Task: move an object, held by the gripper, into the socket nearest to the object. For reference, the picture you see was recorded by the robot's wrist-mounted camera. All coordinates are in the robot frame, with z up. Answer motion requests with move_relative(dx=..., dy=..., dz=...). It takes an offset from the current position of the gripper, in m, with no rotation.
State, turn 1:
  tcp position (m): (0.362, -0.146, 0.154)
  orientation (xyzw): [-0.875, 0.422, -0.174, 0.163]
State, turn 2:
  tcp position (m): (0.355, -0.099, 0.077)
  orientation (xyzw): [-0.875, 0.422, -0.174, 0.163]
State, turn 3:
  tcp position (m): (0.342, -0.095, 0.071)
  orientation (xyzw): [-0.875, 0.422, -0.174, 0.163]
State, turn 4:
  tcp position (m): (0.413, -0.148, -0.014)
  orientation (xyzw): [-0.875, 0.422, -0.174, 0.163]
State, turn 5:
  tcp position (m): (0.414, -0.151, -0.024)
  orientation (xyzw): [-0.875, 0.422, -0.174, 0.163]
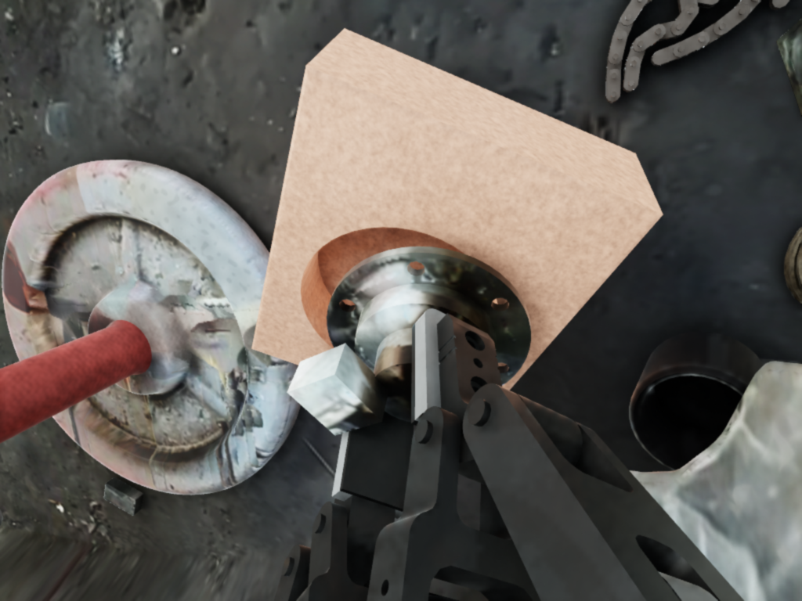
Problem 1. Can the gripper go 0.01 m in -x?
move_relative(dx=-0.010, dy=0.000, dz=0.000)
